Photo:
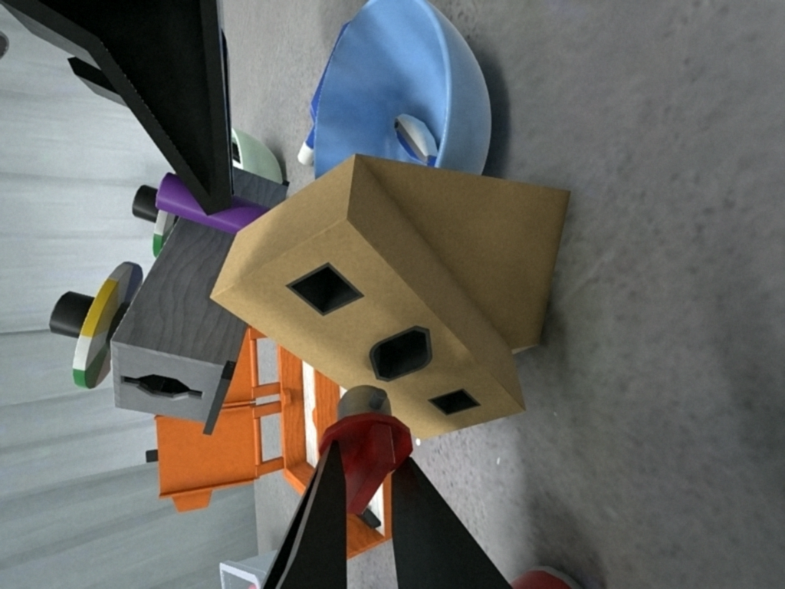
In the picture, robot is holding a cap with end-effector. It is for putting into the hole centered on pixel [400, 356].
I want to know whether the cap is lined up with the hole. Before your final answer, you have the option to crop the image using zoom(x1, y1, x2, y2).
zoom(210, 190, 510, 490)
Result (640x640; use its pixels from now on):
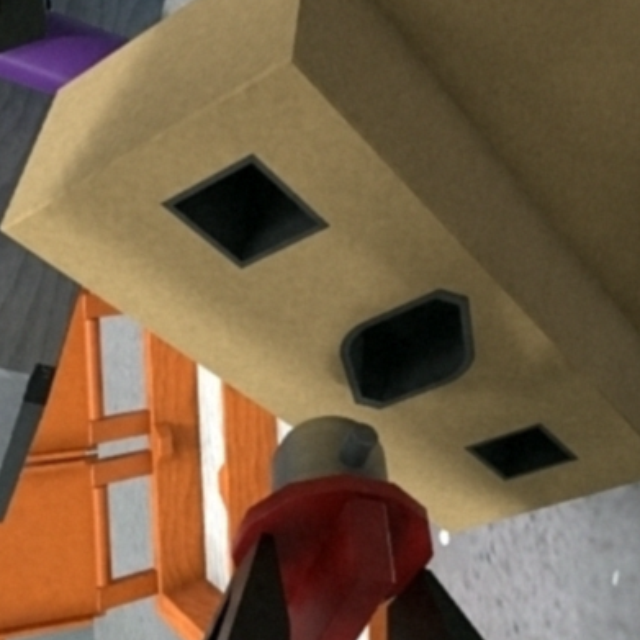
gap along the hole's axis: 12 mm
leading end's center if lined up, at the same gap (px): (408, 426)
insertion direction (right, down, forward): [0.00, -0.73, 0.69]
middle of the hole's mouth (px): (407, 354)
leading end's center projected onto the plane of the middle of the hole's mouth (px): (331, 377)
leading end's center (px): (327, 448)
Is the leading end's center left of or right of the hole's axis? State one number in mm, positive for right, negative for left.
-12
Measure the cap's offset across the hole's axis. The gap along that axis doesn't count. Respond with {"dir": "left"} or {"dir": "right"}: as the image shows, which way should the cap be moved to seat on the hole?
{"dir": "right"}
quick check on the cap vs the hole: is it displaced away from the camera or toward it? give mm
away from the camera, 7 mm
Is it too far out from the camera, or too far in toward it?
Too far out from the camera, 7 mm.
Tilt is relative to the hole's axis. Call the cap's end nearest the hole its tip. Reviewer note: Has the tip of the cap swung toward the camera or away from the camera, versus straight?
The tip has swung 14° away from the camera.
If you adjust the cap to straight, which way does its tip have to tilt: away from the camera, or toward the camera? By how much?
Toward the camera, 14 degrees
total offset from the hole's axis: 14 mm
